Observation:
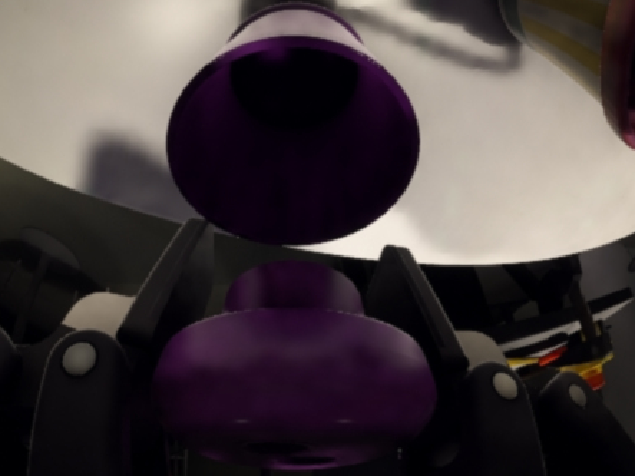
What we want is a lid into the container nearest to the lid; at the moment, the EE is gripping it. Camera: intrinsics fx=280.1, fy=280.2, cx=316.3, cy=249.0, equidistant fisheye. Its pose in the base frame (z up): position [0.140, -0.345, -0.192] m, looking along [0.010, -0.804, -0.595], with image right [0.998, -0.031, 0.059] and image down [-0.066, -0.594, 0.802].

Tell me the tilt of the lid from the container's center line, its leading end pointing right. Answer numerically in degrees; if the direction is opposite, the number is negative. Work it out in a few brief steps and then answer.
Leading end at [293, 312]
30 mm back along its center line: [294, 457]
If it were straight, that would be at [298, 458]
The difference has a component of 4.0 px left
At about 6.02 px/mm, that's 4.0 / 6.02 = 0.7 mm
Its rear end leans asin(0.7 / 30) = 1° that way, so its leading end points right
So: 1
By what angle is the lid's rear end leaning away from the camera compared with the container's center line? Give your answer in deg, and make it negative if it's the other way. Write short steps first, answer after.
If it were straight, the lid would be seen about 66° from end-on
It's seen about 51° from end-on
Its rear end leans 66 - 51 = 15° toward the camera, so its leading end points away from the camera
So: -15
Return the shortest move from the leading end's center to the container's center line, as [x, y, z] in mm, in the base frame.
[2.7, 27.0, 0.0]
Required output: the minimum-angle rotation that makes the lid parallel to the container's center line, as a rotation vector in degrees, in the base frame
[15, 0, 0]
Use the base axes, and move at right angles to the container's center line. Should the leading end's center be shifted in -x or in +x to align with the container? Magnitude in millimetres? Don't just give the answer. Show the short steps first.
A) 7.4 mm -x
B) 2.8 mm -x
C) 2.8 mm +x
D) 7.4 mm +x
Move right ≈ 0.1 mm, along [1.00, -0.10, 0.00]
Move away from the camera ≈ -27.1 mm, along [-0.10, -1.00, 0.00]
x: 0.1 × 1.0 + -27.1 × -0.1 = 2.8 mm
So: C
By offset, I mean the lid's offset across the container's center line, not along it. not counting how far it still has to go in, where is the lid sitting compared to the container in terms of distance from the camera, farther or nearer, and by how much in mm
farther, 27.1 mm
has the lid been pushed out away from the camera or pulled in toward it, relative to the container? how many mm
pushed out away from the camera, 27.1 mm
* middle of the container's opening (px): [292, 167]
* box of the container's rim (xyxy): [175, 47, 410, 241]
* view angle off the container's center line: 37 deg
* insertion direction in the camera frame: [-0.06, -0.80, 0.59]
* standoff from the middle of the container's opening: 13.0 mm
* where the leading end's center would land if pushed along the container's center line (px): [292, 261]
